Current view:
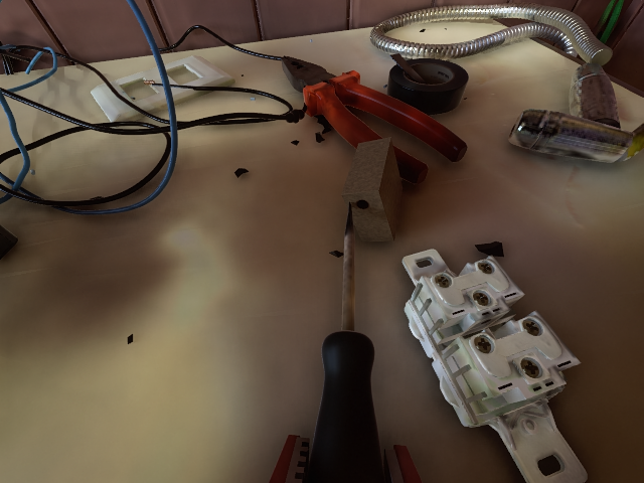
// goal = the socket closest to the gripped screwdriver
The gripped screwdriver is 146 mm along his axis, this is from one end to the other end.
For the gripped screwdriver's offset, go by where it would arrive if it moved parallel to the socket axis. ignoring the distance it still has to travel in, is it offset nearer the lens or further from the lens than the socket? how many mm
further from the lens, 1 mm
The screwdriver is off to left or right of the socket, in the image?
Left
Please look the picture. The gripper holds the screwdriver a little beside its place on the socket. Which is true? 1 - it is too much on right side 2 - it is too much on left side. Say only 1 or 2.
2
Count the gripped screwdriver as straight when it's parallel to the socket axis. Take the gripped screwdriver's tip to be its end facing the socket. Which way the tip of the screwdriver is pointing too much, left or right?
It points too much to the left.
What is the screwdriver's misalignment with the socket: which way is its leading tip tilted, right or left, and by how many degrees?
Left, 11.6 degrees
